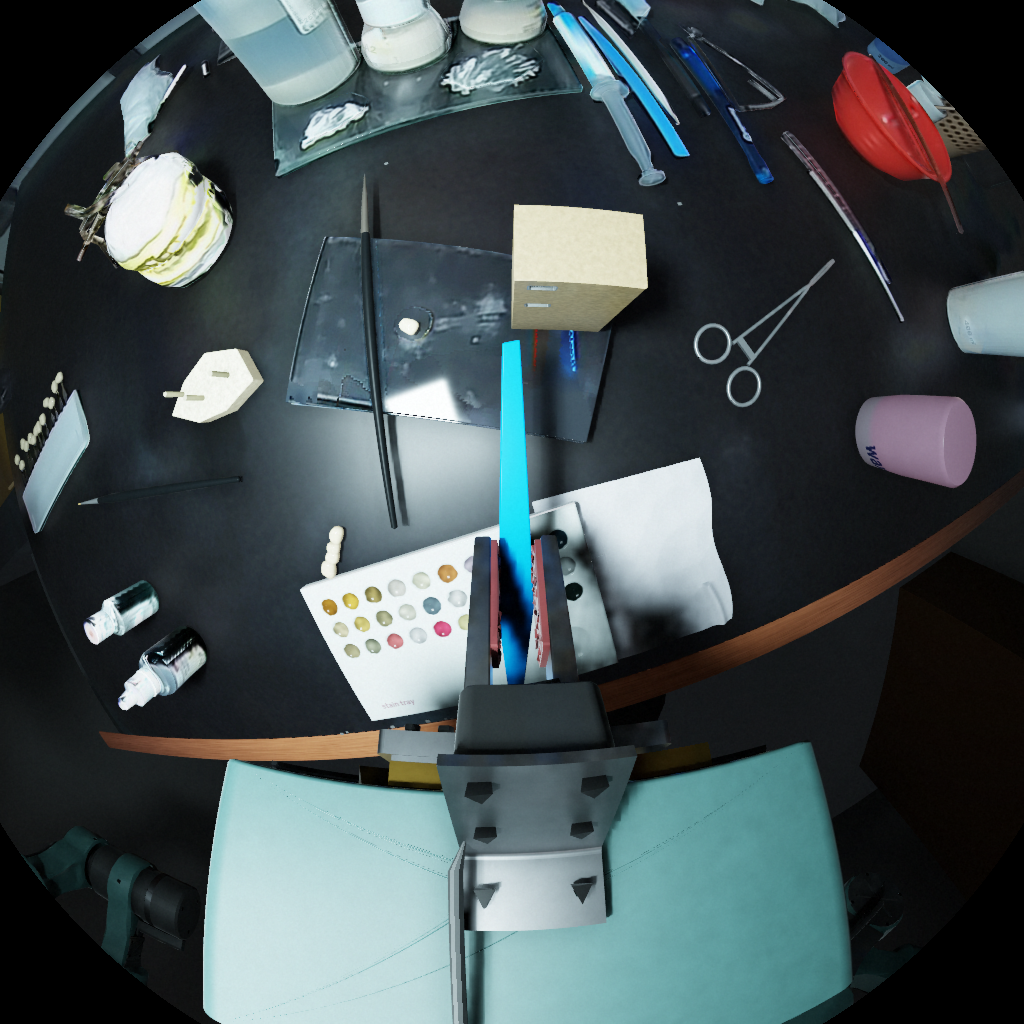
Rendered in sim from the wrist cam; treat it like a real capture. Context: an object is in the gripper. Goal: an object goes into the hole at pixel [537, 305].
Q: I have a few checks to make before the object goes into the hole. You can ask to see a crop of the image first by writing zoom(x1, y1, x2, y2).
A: zoom(420, 290, 590, 460)
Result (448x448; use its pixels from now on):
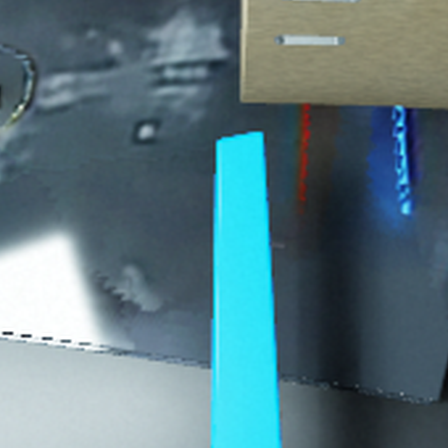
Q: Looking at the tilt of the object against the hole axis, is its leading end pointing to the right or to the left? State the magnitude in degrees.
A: left, 1°
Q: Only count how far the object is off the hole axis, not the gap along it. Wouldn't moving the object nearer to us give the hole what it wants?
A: No
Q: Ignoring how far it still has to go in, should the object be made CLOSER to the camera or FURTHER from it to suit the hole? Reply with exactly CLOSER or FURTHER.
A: FURTHER
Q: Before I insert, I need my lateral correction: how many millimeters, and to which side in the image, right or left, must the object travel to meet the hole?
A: 9.0 mm, right
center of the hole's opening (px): (309, 40)
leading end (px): (240, 133)
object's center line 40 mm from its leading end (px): (246, 440)
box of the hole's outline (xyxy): [277, 35, 342, 44]
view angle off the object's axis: 79°
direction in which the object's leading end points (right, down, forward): [-0.02, -0.98, -0.22]
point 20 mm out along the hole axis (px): (310, 186)
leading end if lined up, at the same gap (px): (310, 136)
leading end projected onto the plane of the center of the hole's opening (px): (240, 36)
